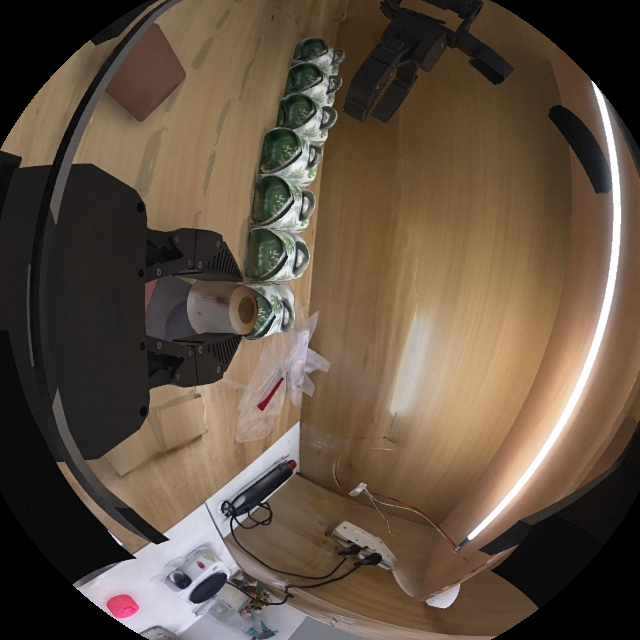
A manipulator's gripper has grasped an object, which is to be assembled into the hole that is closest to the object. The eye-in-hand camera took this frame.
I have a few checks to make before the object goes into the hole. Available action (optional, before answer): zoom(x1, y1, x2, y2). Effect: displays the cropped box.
zoom(110, 150, 320, 360)
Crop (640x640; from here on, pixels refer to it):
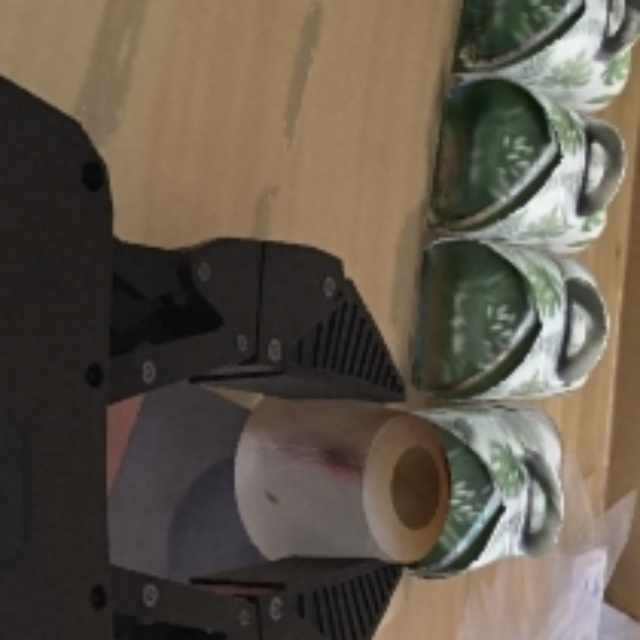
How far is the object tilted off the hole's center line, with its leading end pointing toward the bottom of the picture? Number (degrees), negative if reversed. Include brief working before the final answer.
Leading end at [299, 475]
30 mm back along its center line: [378, 475]
If it were straight, that would be at [366, 496]
The difference has a component of 25.5 px toward the top of the picture
At about 3.78 px/mm, that's 25.5 / 3.78 = 6.7 mm
Its tail end leans asin(6.7 / 30) = 13° that way, so its leading end points toward the bottom of the picture
Final answer: 13
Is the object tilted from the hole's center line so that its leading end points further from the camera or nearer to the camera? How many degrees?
Nearer, 4 degrees
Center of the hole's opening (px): [242, 541]
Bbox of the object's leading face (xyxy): [231, 384, 357, 567]
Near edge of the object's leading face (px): [235, 443]
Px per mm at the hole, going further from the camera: 2.5
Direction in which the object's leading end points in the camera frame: [-0.94, -0.03, 0.33]
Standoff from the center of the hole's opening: 21.4 mm
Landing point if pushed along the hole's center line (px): [260, 462]
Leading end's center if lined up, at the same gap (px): [280, 559]
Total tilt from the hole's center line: 14 degrees
